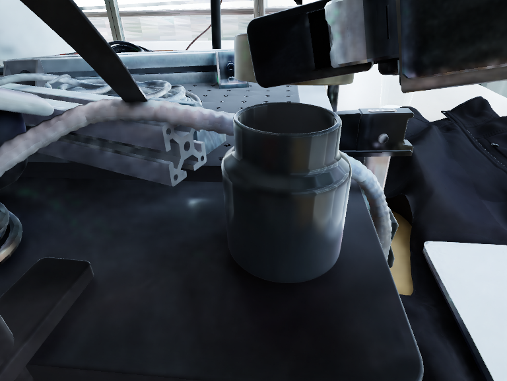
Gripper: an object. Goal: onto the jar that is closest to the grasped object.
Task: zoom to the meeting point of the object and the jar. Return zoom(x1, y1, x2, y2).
zoom(140, 0, 380, 240)
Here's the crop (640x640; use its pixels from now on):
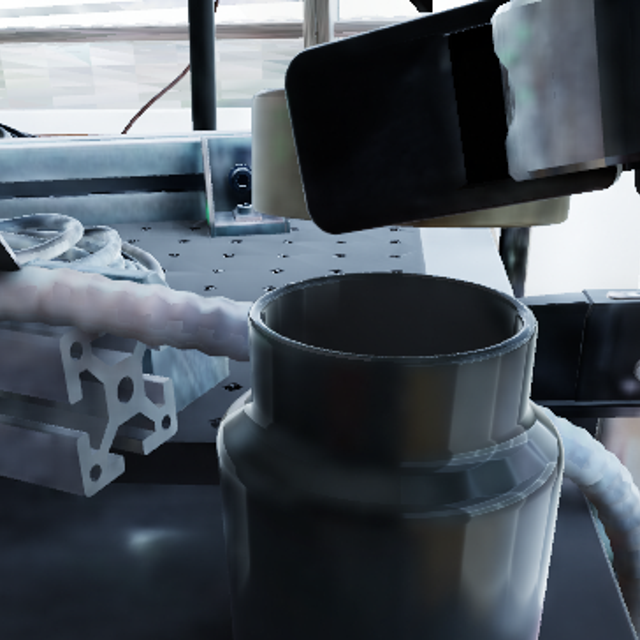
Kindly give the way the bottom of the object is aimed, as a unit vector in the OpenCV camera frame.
[-0.02, 0.92, 0.39]
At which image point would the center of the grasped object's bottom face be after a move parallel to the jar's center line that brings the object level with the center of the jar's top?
[402, 298]
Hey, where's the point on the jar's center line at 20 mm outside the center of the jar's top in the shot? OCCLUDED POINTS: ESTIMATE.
[393, 175]
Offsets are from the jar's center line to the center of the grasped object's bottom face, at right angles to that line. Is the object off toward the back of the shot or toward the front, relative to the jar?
Toward the back
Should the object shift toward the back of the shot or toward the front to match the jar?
Toward the front
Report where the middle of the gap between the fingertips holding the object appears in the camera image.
[360, 148]
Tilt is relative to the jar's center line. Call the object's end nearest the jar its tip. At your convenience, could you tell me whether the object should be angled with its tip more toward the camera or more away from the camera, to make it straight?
Away
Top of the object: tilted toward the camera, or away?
Away
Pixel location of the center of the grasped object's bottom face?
[405, 214]
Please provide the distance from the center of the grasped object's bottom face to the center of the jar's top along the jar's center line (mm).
13 mm
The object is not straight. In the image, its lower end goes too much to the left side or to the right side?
left
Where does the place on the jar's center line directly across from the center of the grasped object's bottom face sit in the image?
[392, 222]
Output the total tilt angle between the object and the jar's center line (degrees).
8.2°
